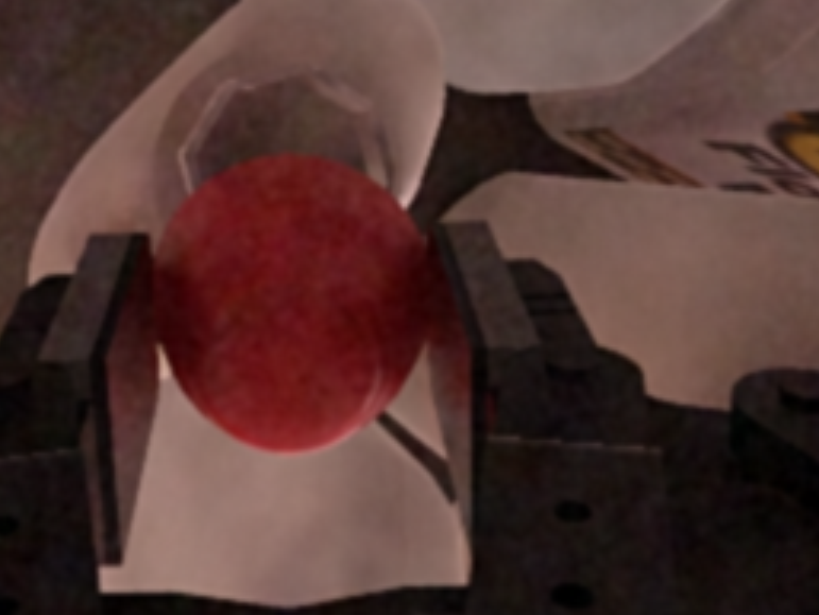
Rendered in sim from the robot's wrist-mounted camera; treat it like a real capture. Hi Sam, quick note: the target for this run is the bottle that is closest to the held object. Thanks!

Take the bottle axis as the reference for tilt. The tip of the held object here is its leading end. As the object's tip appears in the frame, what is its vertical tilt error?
Tip tilted up
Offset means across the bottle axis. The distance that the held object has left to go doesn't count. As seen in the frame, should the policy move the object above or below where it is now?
Above
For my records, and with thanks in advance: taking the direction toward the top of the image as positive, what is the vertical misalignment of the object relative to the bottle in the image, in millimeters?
-15.0 mm
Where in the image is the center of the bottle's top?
[292, 168]
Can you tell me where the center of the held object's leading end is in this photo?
[291, 292]
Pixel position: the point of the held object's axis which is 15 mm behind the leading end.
[289, 327]
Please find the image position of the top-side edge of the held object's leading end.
[290, 152]
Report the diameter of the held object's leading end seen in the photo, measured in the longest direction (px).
284
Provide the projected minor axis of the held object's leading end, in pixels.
274
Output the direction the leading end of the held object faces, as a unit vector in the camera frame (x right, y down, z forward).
[0.04, -0.12, 0.99]
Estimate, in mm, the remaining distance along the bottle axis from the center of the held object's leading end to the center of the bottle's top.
Can't tell exactly when looking along the axis: probably 1 to 20 mm. A side view would help.
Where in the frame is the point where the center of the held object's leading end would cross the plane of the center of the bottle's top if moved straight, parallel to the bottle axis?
[279, 283]
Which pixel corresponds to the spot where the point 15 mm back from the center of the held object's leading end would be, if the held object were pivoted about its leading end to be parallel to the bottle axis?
[312, 308]
